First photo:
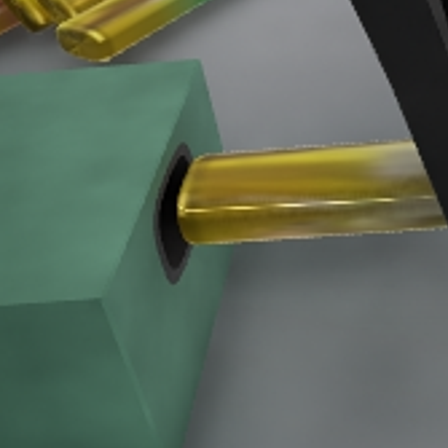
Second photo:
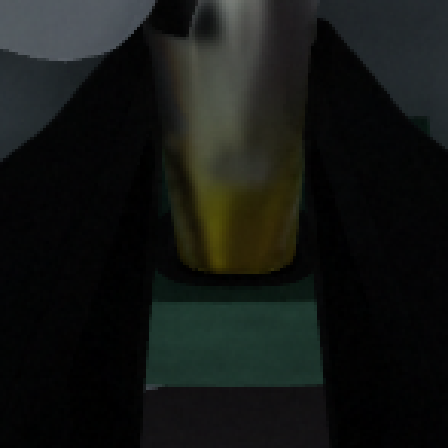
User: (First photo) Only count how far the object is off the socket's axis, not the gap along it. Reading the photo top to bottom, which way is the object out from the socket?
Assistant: Toward the top
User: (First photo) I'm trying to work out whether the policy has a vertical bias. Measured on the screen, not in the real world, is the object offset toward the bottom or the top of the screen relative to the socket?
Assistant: Top
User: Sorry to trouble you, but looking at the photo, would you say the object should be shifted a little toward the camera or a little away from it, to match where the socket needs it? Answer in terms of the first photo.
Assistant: away
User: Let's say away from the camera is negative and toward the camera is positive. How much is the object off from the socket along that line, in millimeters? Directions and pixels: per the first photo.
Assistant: +1.6 mm
